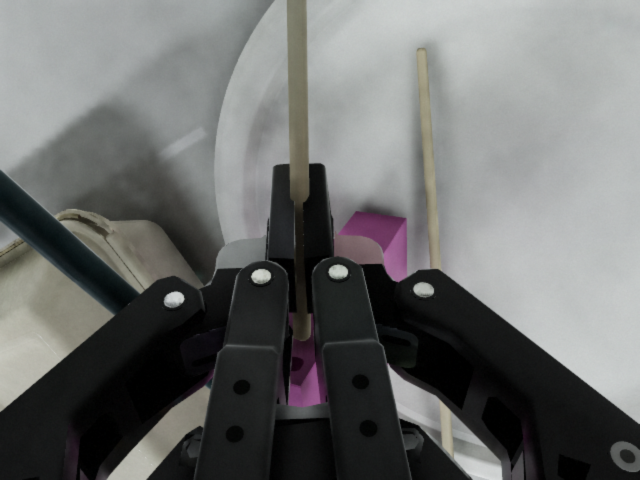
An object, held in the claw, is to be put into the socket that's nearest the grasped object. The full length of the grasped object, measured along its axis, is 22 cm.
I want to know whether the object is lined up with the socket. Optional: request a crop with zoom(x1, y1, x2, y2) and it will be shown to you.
zoom(240, 290, 380, 430)
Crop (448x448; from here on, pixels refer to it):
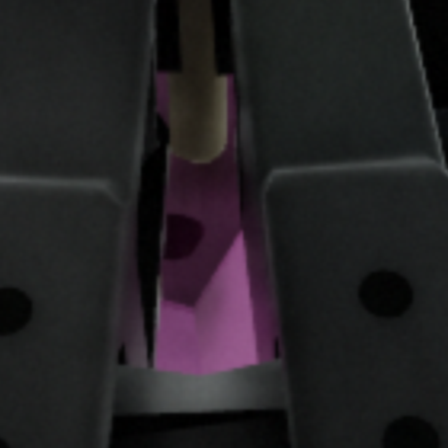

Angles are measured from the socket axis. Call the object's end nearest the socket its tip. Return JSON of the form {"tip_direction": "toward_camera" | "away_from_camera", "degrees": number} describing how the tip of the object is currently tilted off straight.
{"tip_direction": "toward_camera", "degrees": 10}

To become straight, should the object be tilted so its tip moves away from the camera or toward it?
It should be tilted so its tip moves away from the camera.

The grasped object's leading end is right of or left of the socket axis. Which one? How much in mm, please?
Right, 3.4 mm

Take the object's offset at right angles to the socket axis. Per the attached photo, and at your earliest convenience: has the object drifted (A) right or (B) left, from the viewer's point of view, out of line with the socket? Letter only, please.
A

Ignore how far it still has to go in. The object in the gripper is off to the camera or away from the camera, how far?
Away from the camera, 9.0 mm.

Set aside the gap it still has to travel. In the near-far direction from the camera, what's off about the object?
It's too far from the camera.
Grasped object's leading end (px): [198, 151]
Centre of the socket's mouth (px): [170, 236]
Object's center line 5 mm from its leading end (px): [197, 101]
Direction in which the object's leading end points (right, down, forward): [0.00, 0.94, 0.35]
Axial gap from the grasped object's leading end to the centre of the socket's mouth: 1.2 mm
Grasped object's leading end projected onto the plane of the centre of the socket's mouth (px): [199, 161]
